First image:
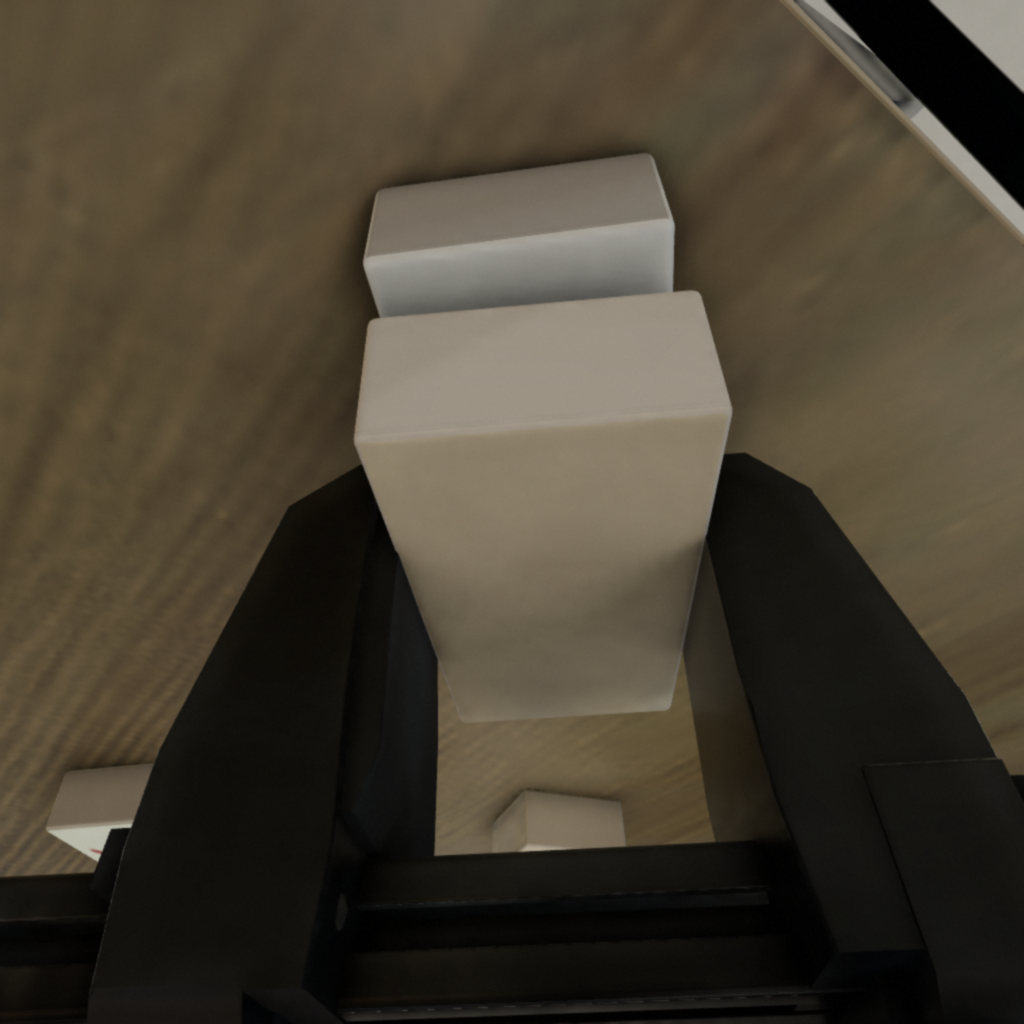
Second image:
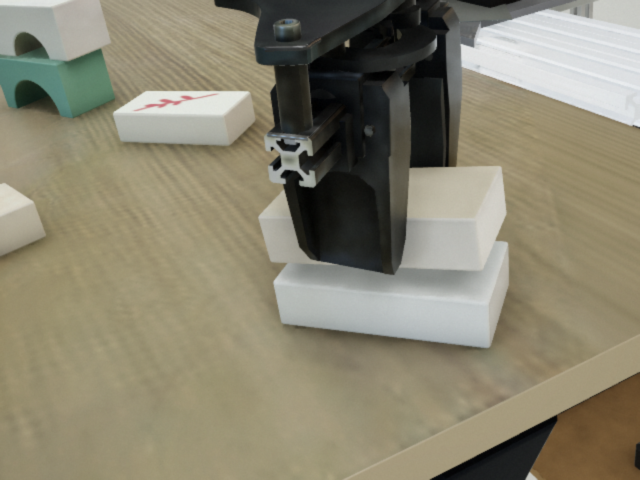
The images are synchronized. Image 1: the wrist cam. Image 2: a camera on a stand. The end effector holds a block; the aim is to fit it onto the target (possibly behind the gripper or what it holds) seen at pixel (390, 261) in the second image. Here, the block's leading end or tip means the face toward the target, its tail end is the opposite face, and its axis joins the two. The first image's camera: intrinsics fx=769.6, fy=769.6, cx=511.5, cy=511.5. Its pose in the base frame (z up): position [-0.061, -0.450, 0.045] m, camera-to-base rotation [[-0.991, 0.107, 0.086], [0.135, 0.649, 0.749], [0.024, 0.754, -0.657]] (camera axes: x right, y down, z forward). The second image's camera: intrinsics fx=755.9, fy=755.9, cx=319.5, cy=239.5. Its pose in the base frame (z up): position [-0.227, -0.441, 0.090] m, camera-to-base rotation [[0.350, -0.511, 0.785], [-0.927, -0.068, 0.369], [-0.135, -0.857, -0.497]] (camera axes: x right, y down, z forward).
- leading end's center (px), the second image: [387, 239]
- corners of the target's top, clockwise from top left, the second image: [311, 227], [509, 240], [490, 303], [271, 282]
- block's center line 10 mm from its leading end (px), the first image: [553, 576]

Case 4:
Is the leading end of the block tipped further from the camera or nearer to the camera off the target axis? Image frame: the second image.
nearer

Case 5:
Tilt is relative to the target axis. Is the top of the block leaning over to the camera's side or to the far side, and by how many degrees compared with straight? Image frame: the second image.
To the far side, 2 degrees.
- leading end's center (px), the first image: [548, 504]

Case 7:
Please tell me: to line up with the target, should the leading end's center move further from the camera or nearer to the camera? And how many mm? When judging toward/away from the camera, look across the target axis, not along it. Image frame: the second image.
nearer, 0.4 mm
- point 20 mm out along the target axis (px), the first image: [557, 592]
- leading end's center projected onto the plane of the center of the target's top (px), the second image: [389, 260]
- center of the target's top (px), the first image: [546, 459]
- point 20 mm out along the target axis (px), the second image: [384, 197]
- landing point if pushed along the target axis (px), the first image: [545, 462]

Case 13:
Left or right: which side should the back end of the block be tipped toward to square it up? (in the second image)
Right

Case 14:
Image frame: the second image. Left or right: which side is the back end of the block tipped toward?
Left

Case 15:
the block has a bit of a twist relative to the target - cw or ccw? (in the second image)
cw

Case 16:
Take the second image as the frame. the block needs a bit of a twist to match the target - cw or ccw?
ccw
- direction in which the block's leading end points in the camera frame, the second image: [0.21, 0.86, 0.46]
